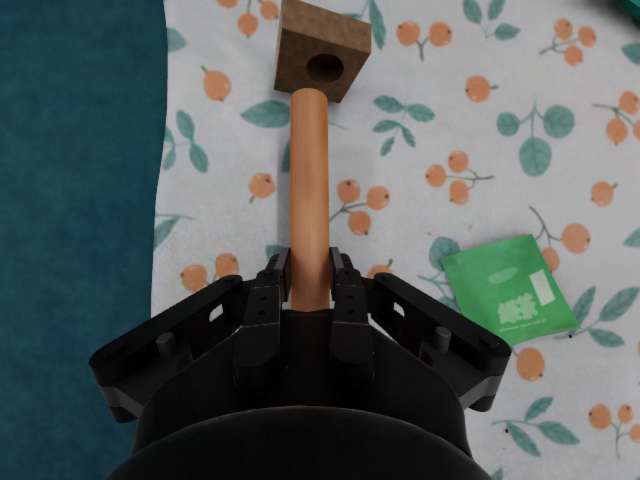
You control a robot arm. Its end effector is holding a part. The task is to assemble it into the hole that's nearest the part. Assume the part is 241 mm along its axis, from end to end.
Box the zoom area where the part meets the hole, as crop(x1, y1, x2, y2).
crop(180, 0, 450, 270)
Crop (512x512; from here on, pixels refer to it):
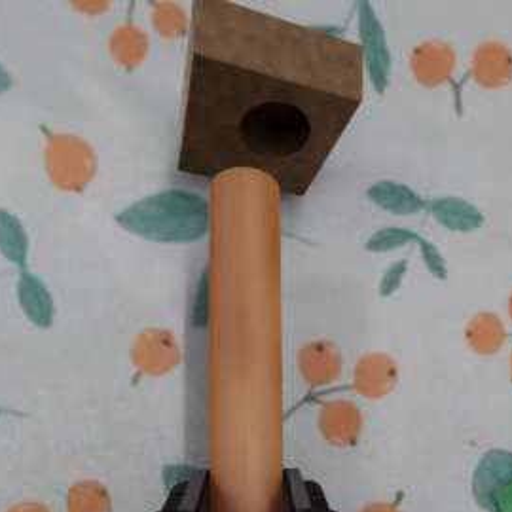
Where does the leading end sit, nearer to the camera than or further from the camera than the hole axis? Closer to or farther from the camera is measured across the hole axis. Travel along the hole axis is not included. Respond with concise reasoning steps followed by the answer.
Leading end at (244, 189), hole at (275, 131)
Gap along the axis ≈ 24.4 mm
Pushed straight in, it lands at (244, 125)
Its miss has a component of 6.1 px nearer to the camera
Scale that way ≈ 2.11 px/mm
Offset = 6.1 / 2.11 = 2.9 mm
So: nearer
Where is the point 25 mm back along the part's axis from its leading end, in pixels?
(245, 254)
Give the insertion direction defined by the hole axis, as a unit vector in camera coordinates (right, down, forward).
[0.00, -1.00, 0.02]
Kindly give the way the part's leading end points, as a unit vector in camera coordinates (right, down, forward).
[-0.01, -1.00, 0.01]
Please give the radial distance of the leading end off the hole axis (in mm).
11.9 mm
